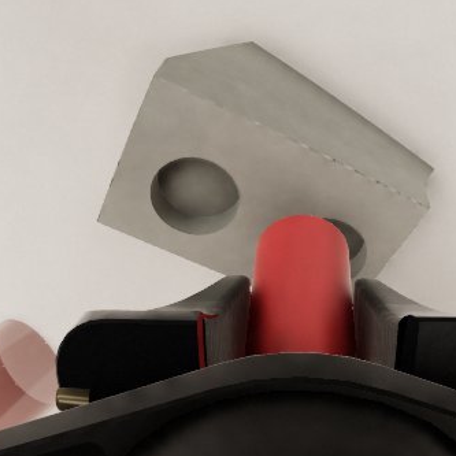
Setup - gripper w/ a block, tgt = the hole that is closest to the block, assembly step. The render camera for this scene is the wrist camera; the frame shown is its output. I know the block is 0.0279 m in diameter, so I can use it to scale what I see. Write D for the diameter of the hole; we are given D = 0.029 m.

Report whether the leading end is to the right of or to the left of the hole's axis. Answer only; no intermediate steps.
left

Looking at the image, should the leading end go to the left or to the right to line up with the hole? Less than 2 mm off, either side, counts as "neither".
right

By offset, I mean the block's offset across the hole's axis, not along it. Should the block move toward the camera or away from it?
away

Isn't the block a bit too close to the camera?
Yes

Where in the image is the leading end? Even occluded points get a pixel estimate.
(302, 252)

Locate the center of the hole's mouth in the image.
(323, 254)

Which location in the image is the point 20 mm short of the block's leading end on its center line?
(301, 295)

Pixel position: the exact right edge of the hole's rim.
(366, 255)

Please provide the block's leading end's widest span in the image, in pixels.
92

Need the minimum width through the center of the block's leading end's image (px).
74

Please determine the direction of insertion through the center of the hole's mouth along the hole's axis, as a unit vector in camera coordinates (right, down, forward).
[-0.01, -0.66, 0.75]

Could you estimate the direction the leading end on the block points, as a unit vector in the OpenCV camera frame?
[-0.03, -0.66, 0.75]

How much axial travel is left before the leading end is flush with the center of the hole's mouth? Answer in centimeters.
1.5 cm

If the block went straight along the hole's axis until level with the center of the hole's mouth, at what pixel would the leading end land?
(303, 224)

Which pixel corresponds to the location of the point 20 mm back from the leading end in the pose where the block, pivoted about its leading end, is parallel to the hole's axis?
(300, 295)
